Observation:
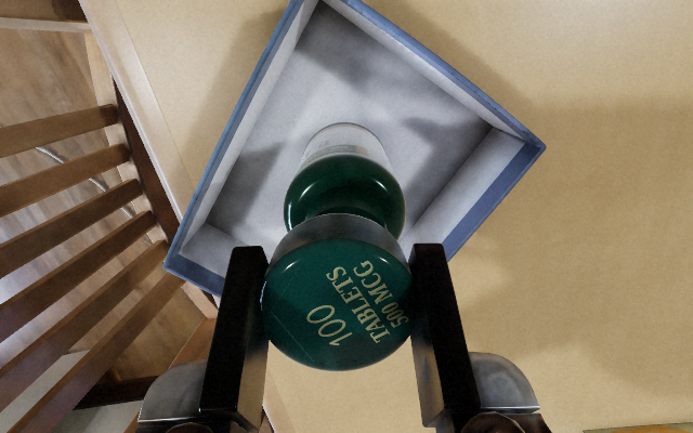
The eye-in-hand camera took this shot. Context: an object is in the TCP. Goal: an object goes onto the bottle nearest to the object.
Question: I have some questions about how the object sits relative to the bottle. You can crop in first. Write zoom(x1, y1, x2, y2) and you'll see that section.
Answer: zoom(230, 120, 420, 310)
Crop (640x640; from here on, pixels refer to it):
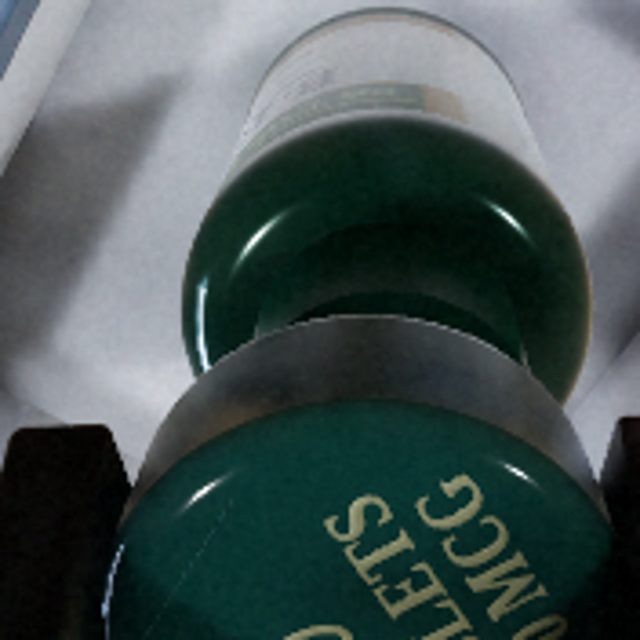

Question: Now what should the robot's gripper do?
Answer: Shift the object 1.8 mm right and 1.9 mm away from the camera. Then guide it straight on.
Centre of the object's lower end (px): [366, 523]
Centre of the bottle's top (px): [387, 431]
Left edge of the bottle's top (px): [234, 429]
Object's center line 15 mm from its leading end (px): [366, 634]
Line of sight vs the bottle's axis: 30 degrees
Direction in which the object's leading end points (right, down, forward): [-0.02, -0.39, 0.92]
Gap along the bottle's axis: 19.0 mm
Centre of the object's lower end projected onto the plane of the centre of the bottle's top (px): [369, 415]
